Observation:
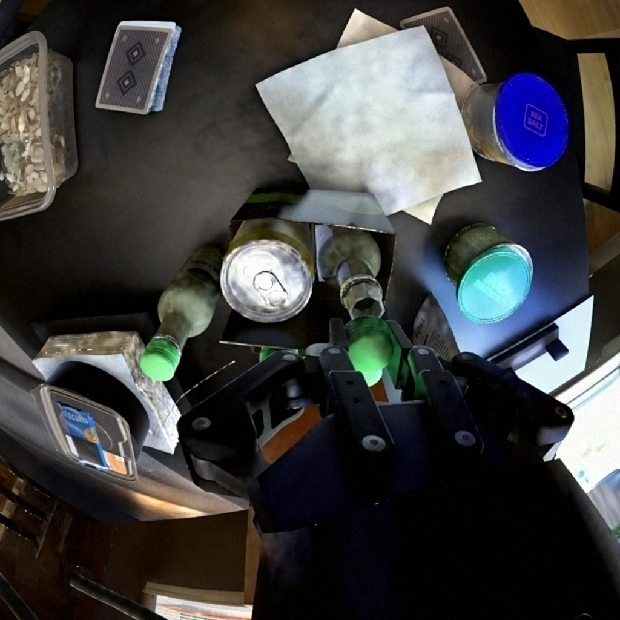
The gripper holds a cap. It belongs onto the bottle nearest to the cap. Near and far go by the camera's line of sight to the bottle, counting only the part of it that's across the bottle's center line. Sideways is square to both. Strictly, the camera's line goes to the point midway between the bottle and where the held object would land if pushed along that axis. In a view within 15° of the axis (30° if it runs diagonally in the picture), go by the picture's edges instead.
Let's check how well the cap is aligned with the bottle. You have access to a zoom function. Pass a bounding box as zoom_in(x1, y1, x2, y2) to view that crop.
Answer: zoom_in(310, 270, 410, 370)
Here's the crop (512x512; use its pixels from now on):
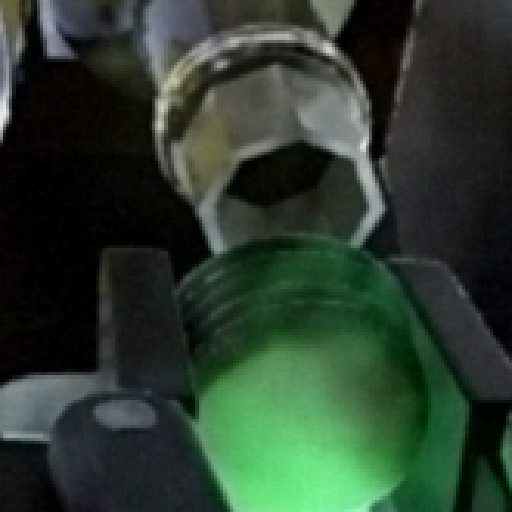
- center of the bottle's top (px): (291, 211)
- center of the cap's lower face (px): (281, 328)
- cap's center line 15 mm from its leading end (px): (300, 424)
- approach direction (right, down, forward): [-0.04, -0.54, 0.84]
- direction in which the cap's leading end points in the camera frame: [0.02, -0.55, 0.84]
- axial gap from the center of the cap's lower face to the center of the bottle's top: 14 mm
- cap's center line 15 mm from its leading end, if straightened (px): (308, 423)
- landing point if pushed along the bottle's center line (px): (259, 252)

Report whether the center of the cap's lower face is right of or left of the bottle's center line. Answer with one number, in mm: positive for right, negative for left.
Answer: -5

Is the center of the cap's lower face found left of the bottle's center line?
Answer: yes

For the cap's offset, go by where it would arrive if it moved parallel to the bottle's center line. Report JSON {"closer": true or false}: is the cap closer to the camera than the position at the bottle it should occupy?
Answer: {"closer": false}

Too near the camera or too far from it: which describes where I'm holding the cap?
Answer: Too far from it.
